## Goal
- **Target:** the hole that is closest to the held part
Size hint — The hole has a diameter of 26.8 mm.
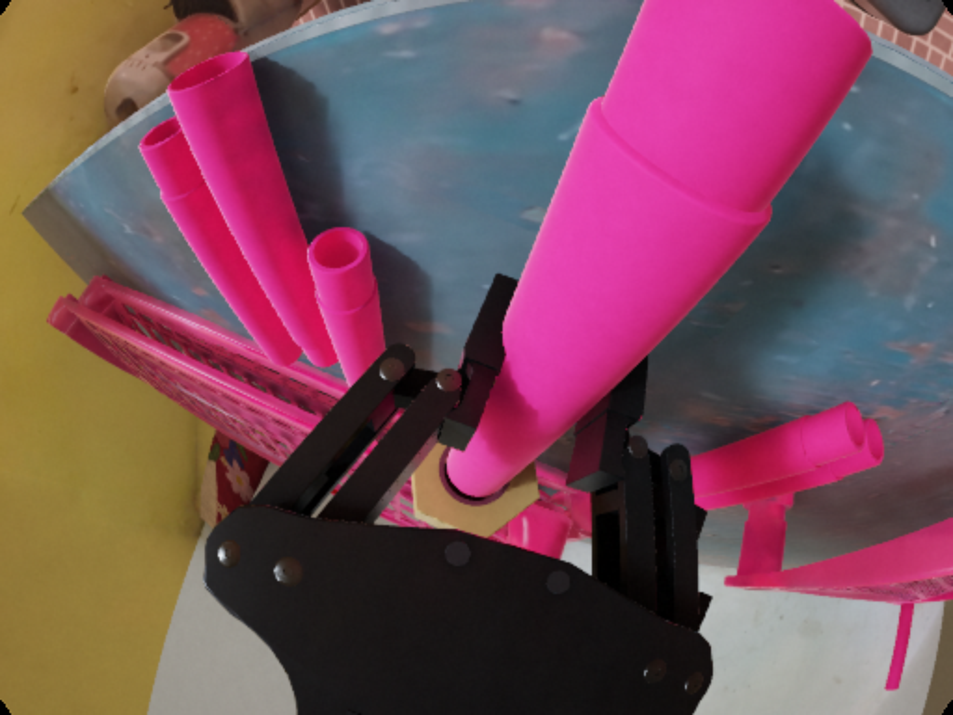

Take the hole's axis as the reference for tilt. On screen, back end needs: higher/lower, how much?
Lower, 3.9°
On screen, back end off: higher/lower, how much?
Higher, 3.9°
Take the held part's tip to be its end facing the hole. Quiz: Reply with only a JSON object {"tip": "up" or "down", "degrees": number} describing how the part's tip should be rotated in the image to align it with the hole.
{"tip": "up", "degrees": 3.9}
